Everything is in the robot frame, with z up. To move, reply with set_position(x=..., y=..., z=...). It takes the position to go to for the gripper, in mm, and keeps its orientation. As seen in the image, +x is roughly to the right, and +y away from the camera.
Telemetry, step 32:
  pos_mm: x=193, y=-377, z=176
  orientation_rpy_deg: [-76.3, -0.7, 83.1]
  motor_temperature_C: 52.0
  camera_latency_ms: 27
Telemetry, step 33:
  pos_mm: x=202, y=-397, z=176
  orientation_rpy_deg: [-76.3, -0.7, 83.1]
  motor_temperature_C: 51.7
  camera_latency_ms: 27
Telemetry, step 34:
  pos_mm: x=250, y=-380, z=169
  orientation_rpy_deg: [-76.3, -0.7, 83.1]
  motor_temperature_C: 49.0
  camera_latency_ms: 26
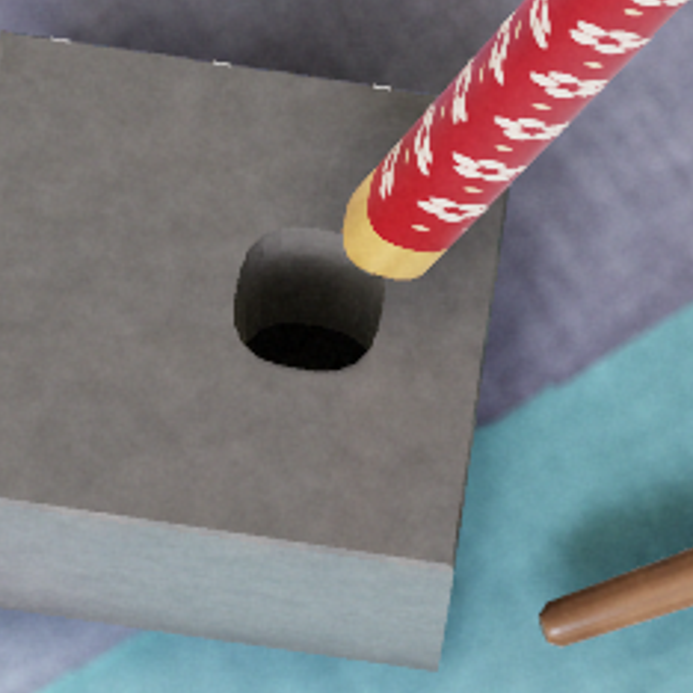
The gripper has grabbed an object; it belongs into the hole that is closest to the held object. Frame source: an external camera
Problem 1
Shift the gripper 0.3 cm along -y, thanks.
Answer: set_position(x=250, y=-383, z=169)
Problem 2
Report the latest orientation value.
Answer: [-76.3, -0.7, 83.1]
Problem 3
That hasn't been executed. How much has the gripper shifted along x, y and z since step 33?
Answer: x=48, y=17, z=-7
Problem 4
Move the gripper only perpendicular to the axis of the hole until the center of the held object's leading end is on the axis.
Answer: set_position(x=244, y=-383, z=169)
